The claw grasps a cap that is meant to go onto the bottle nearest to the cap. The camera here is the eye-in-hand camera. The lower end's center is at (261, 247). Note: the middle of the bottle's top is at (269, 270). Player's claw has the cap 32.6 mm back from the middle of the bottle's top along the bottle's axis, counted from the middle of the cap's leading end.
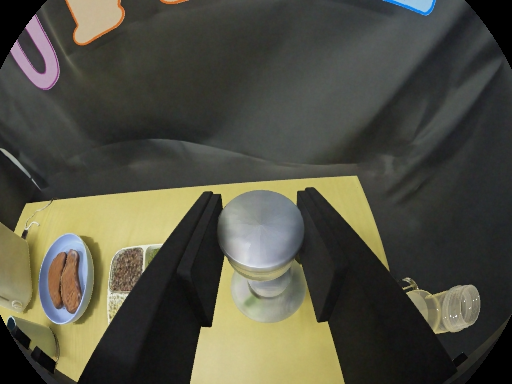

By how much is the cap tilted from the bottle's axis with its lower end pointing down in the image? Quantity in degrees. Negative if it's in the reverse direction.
-1
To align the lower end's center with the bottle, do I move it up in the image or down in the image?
Down
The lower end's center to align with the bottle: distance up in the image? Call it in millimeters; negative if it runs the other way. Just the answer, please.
-2
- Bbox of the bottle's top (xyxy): [245, 248, 292, 293]
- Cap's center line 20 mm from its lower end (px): (260, 227)
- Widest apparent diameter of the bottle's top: 48 px
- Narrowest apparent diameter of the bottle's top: 45 px
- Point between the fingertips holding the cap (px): (260, 218)
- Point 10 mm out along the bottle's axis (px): (269, 265)
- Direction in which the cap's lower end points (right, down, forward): [0.03, 0.58, 0.82]
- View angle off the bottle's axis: 13°
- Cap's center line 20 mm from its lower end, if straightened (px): (259, 226)
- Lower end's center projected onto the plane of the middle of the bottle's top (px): (262, 267)
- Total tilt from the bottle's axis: 2°
